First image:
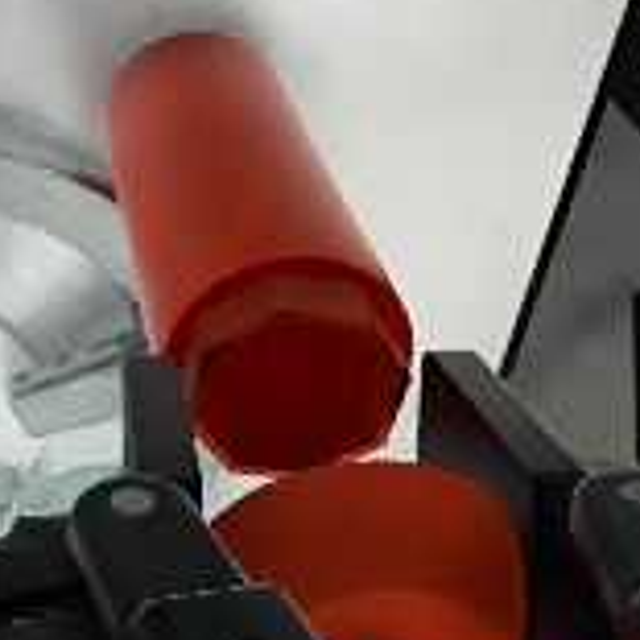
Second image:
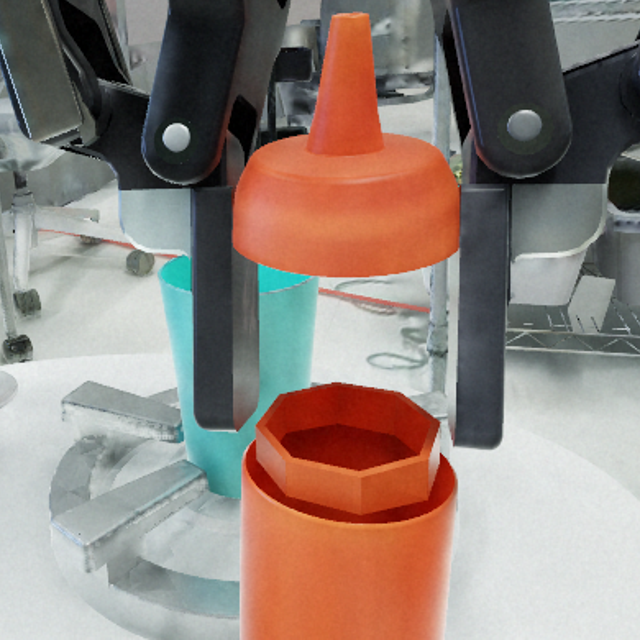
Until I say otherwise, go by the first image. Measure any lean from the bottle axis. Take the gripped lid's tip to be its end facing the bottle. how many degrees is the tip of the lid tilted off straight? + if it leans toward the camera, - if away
+6°
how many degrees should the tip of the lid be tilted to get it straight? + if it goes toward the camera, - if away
-6°
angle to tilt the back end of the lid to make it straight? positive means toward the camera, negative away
+6°
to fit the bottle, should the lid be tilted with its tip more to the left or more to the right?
left
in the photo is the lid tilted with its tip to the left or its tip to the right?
right
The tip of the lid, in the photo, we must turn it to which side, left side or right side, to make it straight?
left
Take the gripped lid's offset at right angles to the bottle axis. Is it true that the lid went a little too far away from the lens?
No
